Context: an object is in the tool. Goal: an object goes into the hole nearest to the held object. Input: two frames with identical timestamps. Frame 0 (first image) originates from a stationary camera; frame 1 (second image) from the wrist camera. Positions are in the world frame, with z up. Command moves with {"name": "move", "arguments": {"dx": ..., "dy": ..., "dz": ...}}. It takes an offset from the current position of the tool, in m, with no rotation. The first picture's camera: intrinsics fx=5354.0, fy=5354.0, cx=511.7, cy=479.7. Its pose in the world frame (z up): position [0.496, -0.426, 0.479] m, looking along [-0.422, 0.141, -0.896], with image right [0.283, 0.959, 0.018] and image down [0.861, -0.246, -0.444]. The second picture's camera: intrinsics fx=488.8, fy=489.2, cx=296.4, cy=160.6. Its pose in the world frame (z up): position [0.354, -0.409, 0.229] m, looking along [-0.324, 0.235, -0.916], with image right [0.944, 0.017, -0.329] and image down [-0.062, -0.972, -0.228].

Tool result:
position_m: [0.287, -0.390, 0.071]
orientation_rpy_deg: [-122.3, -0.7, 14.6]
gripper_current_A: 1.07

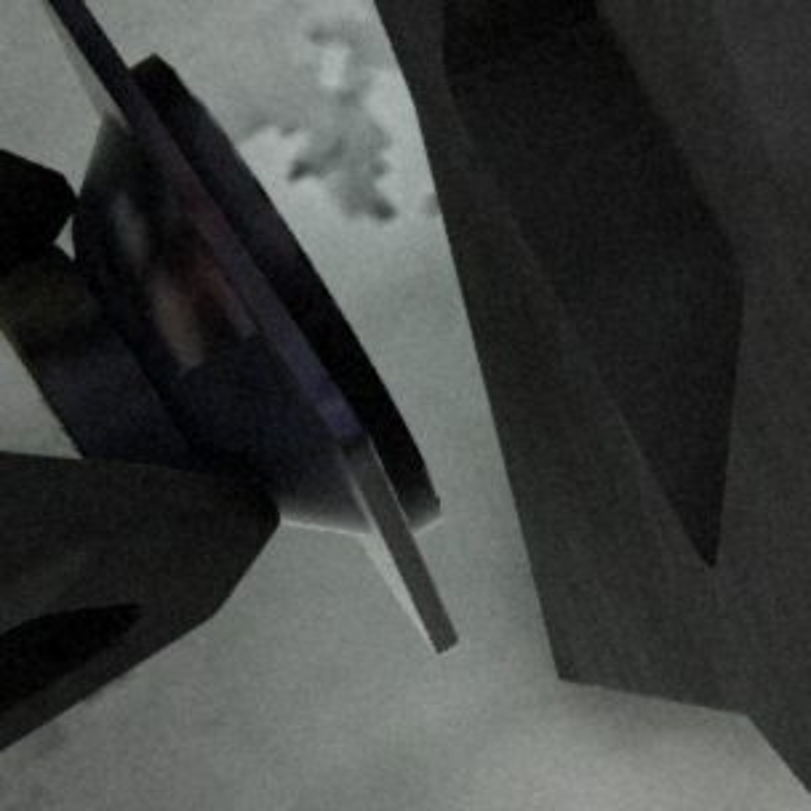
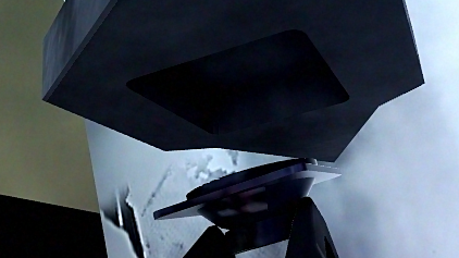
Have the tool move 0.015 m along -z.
{"name": "move", "arguments": {"dx": 0.000, "dy": 0.000, "dz": -0.015}}
